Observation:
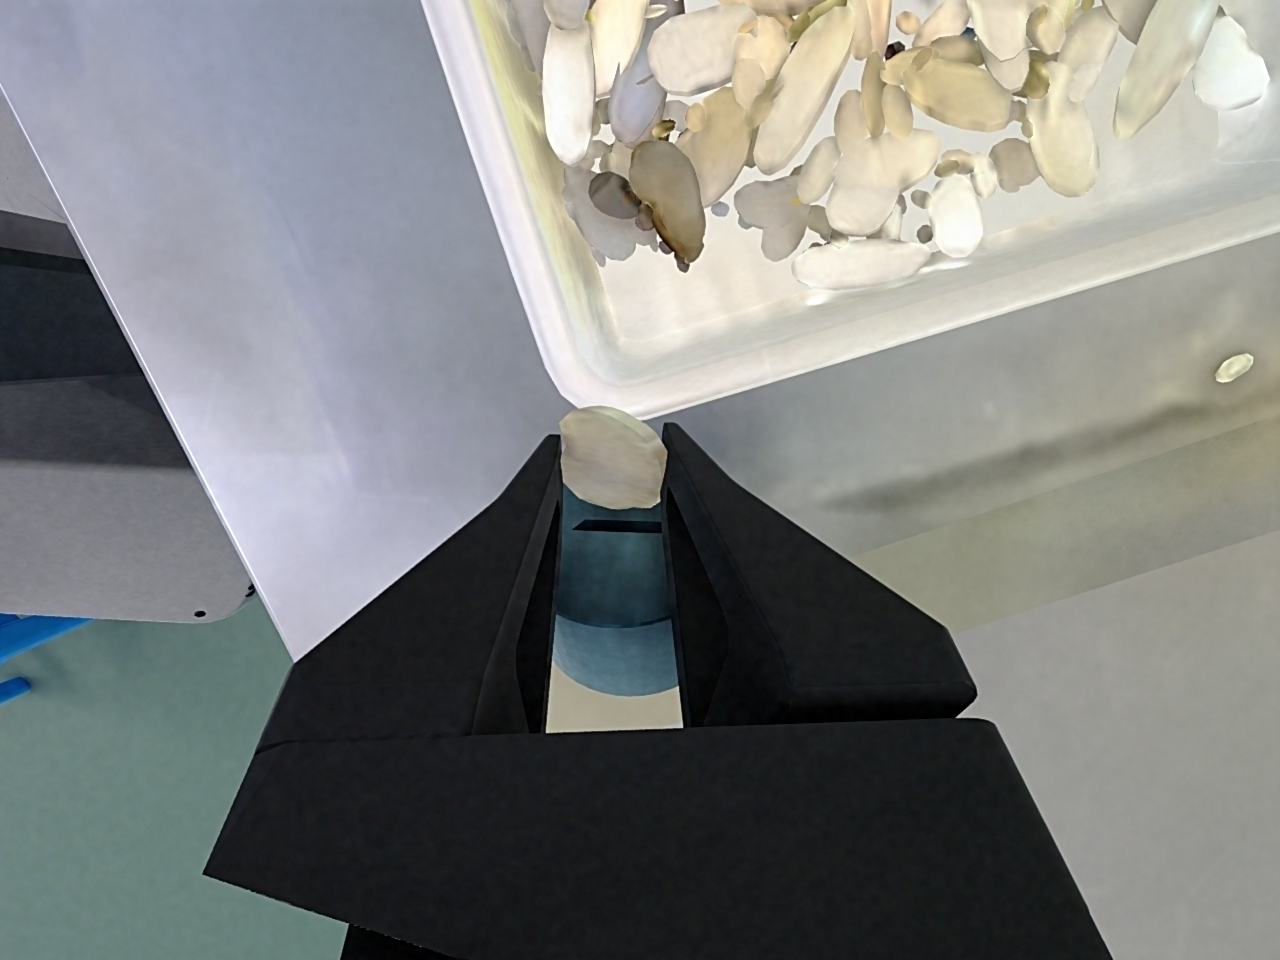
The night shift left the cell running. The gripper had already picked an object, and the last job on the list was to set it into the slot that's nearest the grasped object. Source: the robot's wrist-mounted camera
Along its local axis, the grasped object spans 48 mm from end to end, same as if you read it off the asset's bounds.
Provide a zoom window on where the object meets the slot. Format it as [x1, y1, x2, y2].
[440, 310, 750, 620]
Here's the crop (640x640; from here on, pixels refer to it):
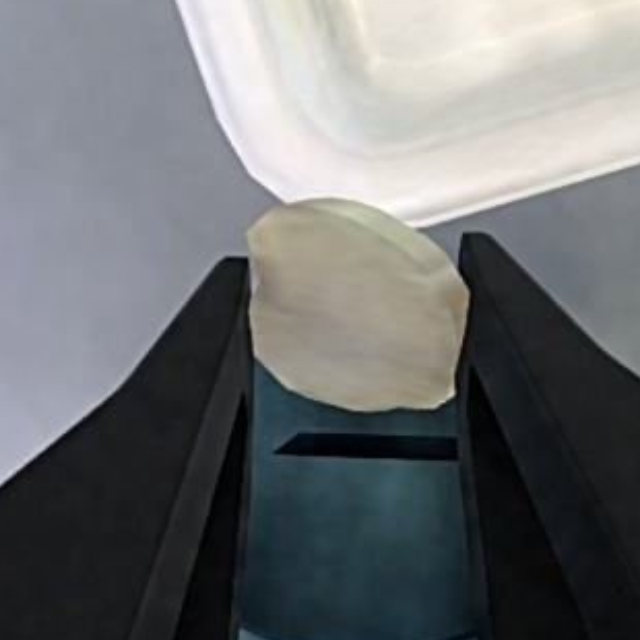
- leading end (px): [373, 405]
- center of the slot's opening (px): [382, 446]
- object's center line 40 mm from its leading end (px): [339, 245]
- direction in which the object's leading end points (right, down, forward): [0.05, 0.42, 0.91]
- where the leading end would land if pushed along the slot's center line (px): [374, 417]
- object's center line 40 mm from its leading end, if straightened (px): [335, 132]
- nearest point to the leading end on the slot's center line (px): [380, 433]
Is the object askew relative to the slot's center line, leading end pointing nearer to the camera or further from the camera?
further
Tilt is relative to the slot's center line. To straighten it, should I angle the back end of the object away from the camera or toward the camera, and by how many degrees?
Away from the camera, 22 degrees
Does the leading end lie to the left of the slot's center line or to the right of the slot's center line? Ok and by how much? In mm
0 mm
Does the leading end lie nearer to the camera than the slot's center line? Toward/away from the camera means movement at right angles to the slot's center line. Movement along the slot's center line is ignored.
no
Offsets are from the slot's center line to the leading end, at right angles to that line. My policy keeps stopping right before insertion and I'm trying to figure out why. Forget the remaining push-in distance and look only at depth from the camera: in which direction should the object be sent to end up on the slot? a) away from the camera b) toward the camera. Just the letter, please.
b
